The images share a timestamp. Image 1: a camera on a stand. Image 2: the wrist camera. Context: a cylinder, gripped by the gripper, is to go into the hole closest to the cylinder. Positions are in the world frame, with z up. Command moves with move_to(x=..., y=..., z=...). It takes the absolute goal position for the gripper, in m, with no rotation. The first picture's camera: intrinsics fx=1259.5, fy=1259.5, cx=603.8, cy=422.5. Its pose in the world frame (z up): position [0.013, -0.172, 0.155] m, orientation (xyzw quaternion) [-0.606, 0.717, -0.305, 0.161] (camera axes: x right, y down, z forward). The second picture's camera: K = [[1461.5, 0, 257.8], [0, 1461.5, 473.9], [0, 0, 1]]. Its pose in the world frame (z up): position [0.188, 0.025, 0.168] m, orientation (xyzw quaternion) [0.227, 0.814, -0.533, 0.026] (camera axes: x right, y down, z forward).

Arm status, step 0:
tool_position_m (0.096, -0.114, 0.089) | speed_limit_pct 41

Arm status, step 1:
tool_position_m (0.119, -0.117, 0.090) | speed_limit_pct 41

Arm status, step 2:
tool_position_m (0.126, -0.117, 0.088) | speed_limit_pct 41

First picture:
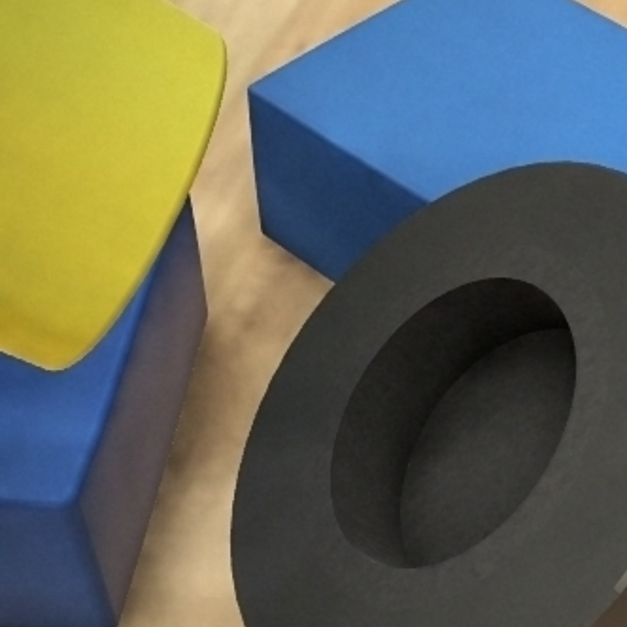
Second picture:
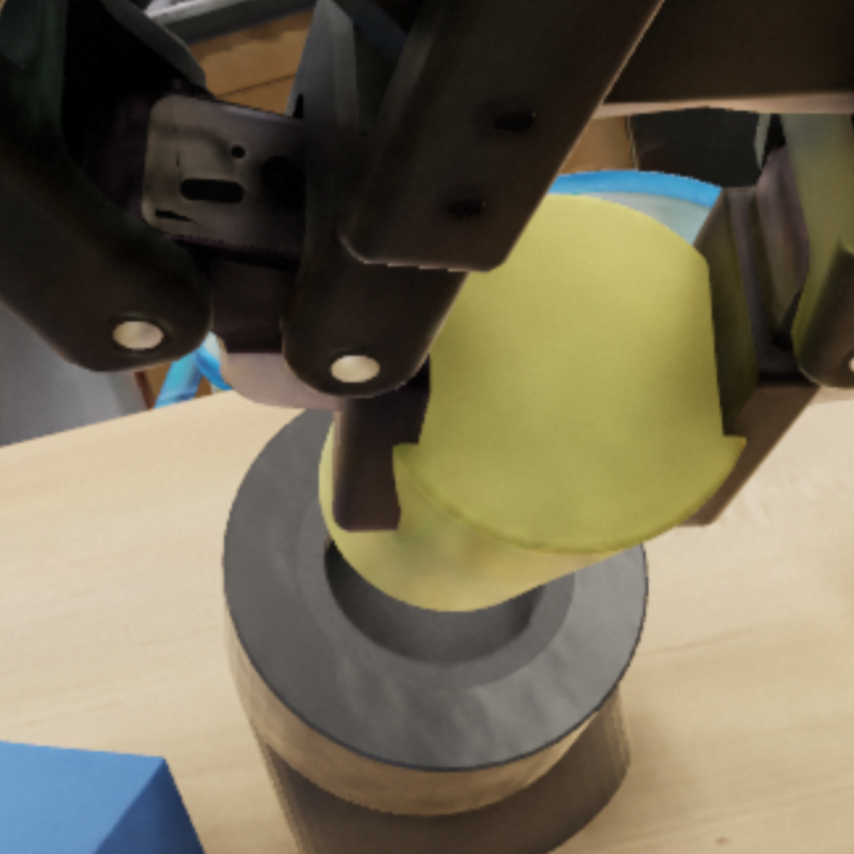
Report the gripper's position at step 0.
(0.096, -0.114, 0.089)
